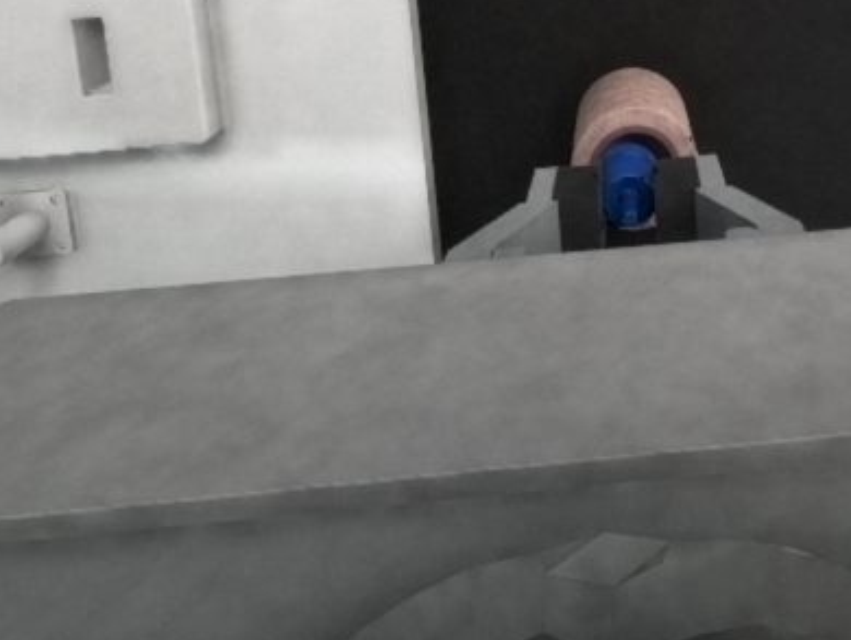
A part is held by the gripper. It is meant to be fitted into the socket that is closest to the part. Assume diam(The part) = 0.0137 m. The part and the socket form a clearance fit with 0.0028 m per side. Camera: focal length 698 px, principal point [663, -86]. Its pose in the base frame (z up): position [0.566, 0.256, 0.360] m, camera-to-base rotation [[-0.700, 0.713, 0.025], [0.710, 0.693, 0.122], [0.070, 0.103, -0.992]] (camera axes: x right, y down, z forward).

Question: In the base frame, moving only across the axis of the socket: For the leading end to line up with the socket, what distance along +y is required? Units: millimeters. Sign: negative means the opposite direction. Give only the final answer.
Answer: 3
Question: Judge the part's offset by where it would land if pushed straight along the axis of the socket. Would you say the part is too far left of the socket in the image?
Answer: Yes
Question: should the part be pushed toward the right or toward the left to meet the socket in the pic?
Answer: toward the right
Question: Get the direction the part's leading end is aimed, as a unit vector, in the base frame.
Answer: [-0.03, -0.01, -1.00]
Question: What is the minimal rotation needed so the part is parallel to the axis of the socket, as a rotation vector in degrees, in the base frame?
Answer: [1, -2, 0]
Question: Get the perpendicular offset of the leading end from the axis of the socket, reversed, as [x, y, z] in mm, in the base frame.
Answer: [0.2, 2.6, 0.0]
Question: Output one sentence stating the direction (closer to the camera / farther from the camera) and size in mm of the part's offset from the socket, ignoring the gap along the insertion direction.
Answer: The part is 2 mm closer to the camera.
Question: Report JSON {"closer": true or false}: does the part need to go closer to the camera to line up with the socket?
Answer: {"closer": false}
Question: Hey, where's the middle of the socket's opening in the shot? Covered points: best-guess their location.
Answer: [635, 169]
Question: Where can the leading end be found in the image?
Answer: [628, 169]
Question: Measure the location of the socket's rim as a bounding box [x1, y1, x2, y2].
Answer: [595, 132, 673, 207]
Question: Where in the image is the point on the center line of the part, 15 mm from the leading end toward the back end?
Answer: [628, 202]
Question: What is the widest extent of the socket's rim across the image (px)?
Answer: 79
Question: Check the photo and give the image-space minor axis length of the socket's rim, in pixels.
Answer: 74
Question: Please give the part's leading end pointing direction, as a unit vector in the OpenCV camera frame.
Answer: [-0.06, -0.13, 0.99]
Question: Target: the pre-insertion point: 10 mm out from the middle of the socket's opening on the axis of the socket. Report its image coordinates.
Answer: [636, 190]
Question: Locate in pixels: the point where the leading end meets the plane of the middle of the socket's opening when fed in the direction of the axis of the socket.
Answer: [628, 162]
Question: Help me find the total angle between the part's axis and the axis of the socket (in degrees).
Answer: 2
